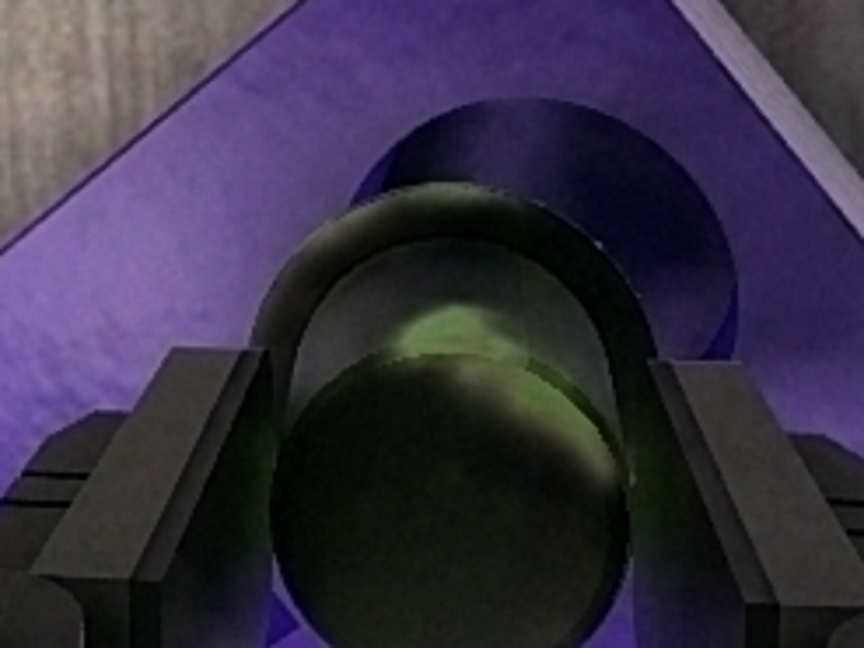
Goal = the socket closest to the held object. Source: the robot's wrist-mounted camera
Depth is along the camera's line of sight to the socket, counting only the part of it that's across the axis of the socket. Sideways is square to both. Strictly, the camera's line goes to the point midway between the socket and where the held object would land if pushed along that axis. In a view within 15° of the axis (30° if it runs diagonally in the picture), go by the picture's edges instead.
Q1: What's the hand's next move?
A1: Swing the held object's tail end 8 degrees left and 7 degrees away from the camera, pivoting on its leading end. Move the held object 3 mm right and 5 mm towards the camera. Then guide it straight in.

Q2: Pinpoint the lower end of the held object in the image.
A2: [450, 385]

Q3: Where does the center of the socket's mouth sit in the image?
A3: [529, 297]

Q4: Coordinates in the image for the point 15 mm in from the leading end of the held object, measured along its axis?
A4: [450, 451]

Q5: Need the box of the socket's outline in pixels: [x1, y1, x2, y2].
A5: [332, 96, 739, 490]

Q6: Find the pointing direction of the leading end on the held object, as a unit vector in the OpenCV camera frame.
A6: [0.06, -0.07, 1.00]

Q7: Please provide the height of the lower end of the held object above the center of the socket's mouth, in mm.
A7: 13

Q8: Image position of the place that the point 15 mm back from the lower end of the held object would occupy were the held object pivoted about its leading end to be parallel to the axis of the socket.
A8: [413, 461]

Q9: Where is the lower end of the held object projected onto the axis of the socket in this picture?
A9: [508, 347]

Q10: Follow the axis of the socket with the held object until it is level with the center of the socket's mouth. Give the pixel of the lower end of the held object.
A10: [477, 332]

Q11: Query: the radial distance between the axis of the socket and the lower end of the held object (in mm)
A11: 6
